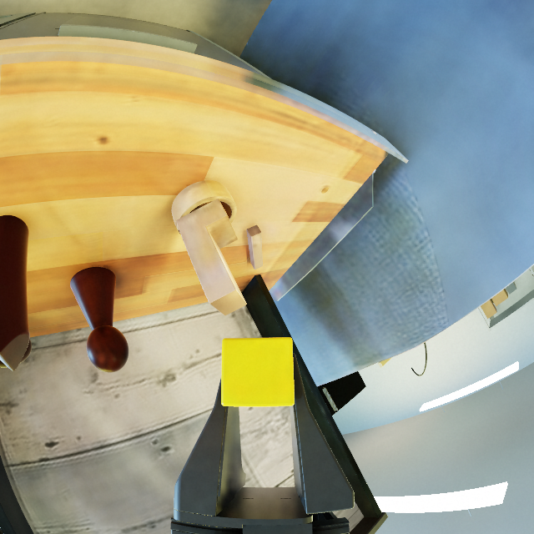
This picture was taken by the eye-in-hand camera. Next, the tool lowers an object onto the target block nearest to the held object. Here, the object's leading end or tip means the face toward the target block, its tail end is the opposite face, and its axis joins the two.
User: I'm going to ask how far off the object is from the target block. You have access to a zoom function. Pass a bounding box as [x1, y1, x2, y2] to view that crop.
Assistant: [150, 230, 360, 440]
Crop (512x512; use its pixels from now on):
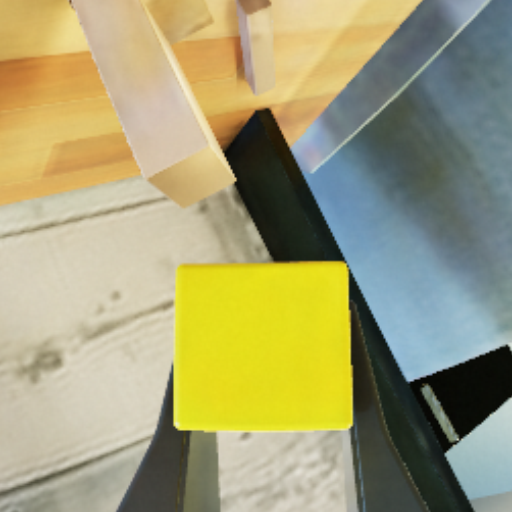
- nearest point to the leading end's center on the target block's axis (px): (252, 295)
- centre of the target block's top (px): (196, 180)

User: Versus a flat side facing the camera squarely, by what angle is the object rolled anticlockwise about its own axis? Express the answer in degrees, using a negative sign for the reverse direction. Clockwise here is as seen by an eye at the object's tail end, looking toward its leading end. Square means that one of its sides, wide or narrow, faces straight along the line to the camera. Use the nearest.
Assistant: 3.6

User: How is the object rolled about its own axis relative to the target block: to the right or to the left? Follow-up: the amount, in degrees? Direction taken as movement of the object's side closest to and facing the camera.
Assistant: right, 5.5°

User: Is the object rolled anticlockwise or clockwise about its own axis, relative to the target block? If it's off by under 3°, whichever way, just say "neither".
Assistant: clockwise
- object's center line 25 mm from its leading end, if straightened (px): (326, 391)
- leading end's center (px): (271, 286)
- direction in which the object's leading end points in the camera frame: [-0.02, -0.90, 0.43]
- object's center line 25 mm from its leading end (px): (273, 404)
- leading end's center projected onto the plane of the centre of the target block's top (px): (214, 173)
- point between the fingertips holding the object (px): (277, 311)

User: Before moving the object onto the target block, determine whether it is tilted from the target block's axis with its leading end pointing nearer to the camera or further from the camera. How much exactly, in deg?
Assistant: further, 1.0°

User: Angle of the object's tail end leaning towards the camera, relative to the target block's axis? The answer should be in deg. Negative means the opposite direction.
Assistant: 1.0

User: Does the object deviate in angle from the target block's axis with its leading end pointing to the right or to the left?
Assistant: right

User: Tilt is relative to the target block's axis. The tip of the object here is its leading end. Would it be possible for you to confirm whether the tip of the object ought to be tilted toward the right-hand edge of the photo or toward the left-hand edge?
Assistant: It ought to be tilted toward the left-hand edge.
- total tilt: 26.0°
